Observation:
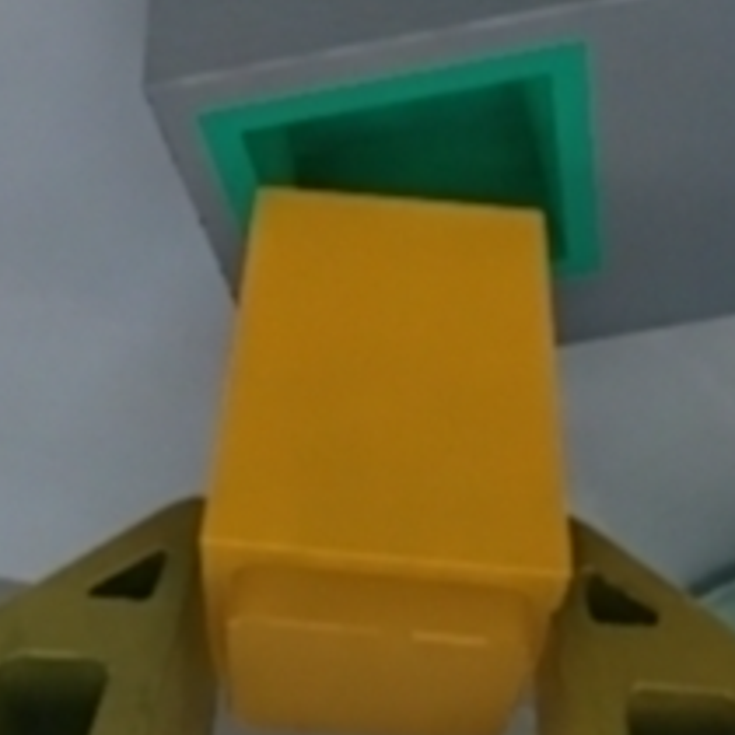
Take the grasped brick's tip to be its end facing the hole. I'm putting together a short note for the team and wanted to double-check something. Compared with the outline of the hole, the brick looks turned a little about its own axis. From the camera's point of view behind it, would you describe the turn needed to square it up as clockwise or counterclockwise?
Counterclockwise
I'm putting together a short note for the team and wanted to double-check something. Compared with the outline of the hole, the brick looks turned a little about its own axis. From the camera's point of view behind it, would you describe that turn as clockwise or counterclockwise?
Clockwise
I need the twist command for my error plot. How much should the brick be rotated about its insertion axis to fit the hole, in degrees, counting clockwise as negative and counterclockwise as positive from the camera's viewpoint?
13°
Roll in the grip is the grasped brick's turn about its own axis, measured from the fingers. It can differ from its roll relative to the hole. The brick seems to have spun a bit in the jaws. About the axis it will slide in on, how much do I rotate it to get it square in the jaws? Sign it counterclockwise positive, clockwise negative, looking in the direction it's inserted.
5°
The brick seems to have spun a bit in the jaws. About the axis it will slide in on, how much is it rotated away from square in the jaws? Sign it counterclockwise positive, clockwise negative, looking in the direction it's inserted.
-5°
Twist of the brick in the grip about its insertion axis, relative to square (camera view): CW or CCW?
CW
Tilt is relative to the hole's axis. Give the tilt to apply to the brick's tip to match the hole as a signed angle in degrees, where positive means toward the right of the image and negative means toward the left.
-9°
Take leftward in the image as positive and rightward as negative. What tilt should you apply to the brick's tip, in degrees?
9°
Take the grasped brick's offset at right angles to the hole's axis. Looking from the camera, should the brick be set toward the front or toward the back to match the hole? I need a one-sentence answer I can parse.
It should be set toward the front.
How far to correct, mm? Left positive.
-4.6 mm
